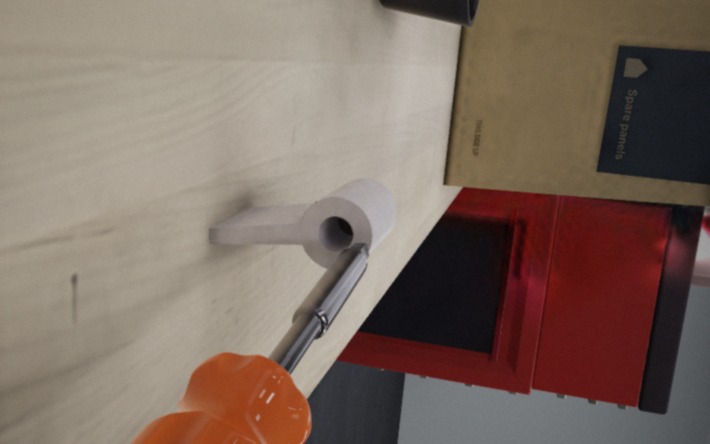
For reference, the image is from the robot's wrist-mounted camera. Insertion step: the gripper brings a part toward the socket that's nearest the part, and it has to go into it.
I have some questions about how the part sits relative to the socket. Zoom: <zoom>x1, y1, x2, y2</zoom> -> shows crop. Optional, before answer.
<zoom>270, 170, 440, 340</zoom>
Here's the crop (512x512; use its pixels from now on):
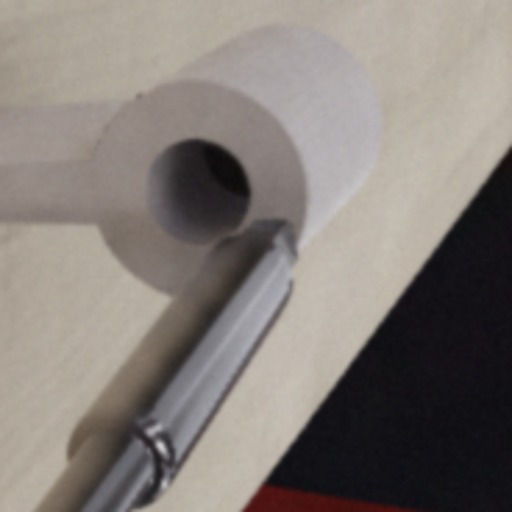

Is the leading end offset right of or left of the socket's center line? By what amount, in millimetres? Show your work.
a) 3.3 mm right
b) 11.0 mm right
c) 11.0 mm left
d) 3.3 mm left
Leading end at (283, 228), socket at (197, 192)
Gap along the axis ≈ 4.0 mm
Pushed straight in, it lands at (291, 220)
Its miss has a component of 93.5 px right
Scale that way ≈ 8.5 px/mm
Offset = 93.5 / 8.5 = 11.0 mm
=> b

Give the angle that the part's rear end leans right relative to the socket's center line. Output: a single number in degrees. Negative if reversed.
-1

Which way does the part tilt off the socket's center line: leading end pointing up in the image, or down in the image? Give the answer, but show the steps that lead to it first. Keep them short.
Leading end at (283, 228)
50 mm back along its center line: (153, 410)
If it were straight, that would be at (163, 346)
The difference has a component of 66.6 px down in the image
At about 10.34 px/mm, that's 66.6 / 10.34 = 6.4 mm
Its rear end leans asin(6.4 / 50) = 7° that way, so its leading end points up in the image
=> Up

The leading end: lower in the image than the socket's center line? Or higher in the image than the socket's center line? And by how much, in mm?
2.8 mm lower
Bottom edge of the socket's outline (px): (197, 244)
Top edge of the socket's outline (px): (197, 139)
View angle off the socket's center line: 19 degrees
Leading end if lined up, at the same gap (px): (188, 199)
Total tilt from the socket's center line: 8 degrees
